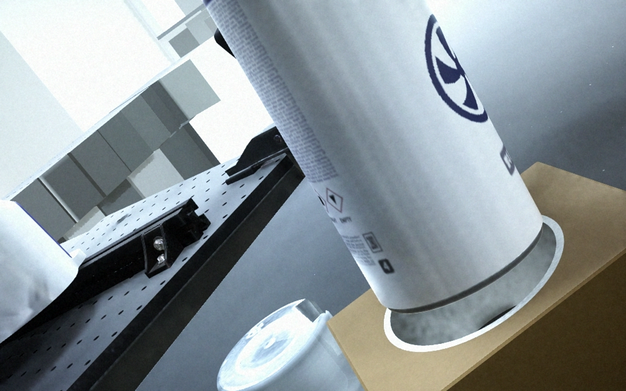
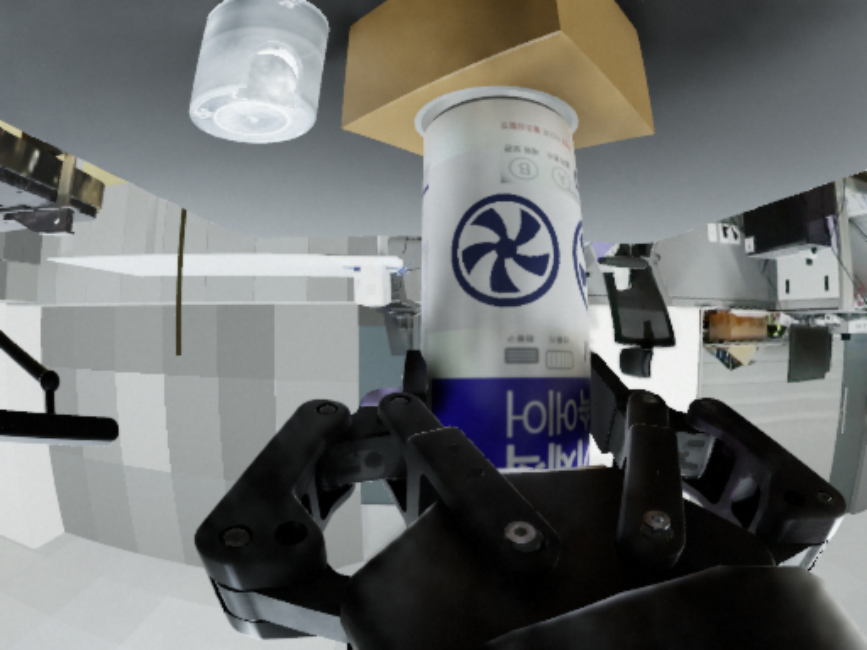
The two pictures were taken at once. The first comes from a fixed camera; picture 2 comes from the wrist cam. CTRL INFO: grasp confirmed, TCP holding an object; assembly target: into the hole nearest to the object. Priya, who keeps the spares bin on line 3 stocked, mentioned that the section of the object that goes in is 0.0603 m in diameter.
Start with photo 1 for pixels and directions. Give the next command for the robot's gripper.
Tilt the object's tail end 5.0 degrees left and 7.1 degrees closer to the camera, pivoting on its leading end. Then push it straight in.
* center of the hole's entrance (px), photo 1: (469, 278)
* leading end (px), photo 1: (462, 263)
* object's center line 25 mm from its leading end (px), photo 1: (426, 200)
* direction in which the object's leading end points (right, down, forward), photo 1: [0.50, 0.85, 0.17]
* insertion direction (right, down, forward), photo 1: [0.57, 0.77, 0.28]
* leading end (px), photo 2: (497, 136)
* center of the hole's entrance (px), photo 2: (496, 125)
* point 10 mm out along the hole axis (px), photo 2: (497, 147)
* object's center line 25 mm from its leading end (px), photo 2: (500, 190)
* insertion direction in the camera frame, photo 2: [0.01, -1.00, 0.00]
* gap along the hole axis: 5.6 mm
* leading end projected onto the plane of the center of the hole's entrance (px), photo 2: (497, 124)
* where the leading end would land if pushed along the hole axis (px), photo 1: (470, 276)
